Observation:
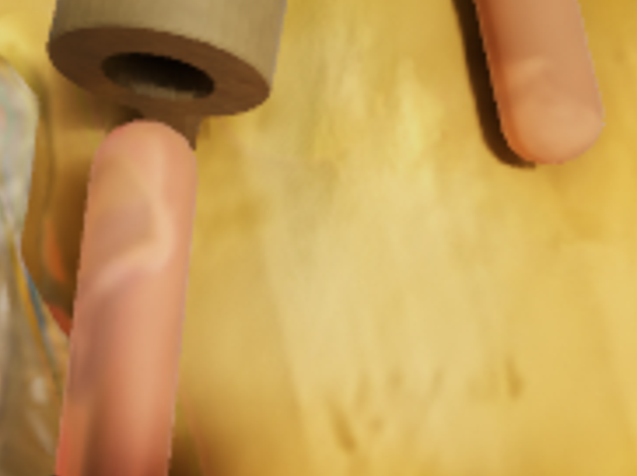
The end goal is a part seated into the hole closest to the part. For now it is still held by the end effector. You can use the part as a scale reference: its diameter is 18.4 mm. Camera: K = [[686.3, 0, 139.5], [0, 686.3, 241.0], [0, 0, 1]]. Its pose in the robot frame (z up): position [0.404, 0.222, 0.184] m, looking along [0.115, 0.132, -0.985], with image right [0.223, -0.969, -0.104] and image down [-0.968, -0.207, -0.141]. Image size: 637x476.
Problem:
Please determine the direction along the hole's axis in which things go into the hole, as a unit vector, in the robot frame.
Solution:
[1.00, 0.03, 0.00]
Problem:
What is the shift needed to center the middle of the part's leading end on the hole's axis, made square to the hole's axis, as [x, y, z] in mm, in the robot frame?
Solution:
[0.0, -0.2, 2.9]
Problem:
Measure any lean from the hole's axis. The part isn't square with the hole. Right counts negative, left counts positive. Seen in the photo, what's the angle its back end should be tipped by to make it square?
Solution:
5°
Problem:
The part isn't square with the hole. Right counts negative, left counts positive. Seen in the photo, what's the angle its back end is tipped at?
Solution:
-5°
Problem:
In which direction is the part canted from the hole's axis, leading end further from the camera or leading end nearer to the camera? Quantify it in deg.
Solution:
nearer, 1 deg
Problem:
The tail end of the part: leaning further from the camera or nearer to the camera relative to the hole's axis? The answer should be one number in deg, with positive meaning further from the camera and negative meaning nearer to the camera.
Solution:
1
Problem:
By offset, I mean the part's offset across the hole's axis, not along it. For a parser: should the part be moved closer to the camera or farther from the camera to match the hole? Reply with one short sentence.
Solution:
It should be moved closer to the camera.
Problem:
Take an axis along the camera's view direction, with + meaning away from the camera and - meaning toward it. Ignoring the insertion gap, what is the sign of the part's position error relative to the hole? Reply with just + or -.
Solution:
+
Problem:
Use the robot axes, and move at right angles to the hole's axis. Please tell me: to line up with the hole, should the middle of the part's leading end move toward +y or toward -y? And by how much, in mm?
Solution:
0 mm
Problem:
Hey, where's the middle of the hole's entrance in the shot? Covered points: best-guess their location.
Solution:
(157, 78)
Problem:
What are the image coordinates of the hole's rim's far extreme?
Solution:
(153, 97)
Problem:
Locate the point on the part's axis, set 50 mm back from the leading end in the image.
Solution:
(118, 410)
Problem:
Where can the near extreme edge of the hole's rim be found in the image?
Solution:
(161, 55)
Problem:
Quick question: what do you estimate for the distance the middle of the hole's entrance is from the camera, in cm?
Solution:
12.2 cm
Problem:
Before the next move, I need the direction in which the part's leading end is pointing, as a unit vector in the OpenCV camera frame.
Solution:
[0.11, -0.99, 0.10]
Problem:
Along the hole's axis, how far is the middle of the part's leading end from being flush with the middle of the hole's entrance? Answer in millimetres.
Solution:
7 mm
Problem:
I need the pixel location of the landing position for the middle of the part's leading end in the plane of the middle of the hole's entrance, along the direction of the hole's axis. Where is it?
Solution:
(157, 84)
